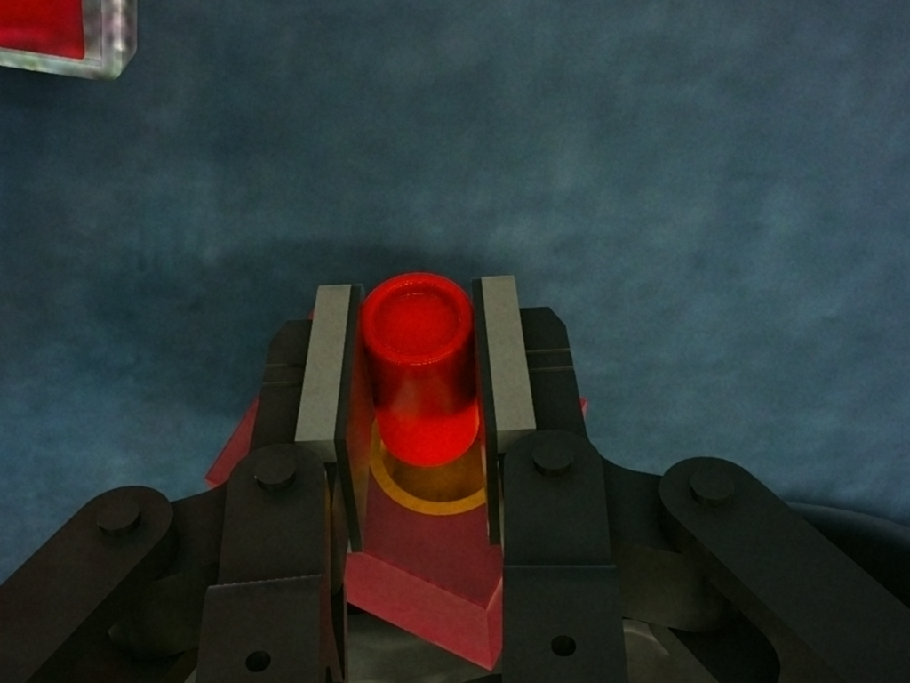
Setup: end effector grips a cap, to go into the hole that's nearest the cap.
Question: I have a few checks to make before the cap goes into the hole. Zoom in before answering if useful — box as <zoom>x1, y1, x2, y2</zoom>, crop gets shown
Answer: <zoom>350, 280, 630, 560</zoom>
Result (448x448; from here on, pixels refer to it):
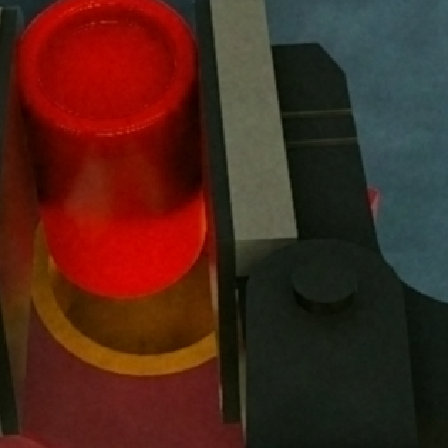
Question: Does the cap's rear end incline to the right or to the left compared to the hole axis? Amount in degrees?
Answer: right, 1 degree
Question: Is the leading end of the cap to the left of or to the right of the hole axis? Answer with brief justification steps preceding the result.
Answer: Leading end at (125, 228), hole at (148, 261)
Gap along the axis ≈ 9.0 mm
Pushed straight in, it lands at (131, 265)
Its miss has a component of 17.2 px to the left
Scale that way ≈ 8.88 px/mm
Offset = 17.2 / 8.88 = 1.9 mm
Answer: left
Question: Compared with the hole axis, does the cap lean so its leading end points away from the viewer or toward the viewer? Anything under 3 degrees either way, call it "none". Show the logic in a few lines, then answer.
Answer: If it were straight, the cap would be seen about 27° from end-on
It's seen about 31° from end-on
Its rear end leans 31 - 27 = 4° away from the viewer, so its leading end points toward the viewer
Answer: toward
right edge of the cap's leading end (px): (205, 217)
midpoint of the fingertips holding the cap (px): (112, 119)
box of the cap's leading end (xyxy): [45, 162, 205, 299]
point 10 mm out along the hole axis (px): (142, 221)
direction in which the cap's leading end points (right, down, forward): [0.04, 0.58, 0.81]
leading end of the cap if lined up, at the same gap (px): (143, 225)
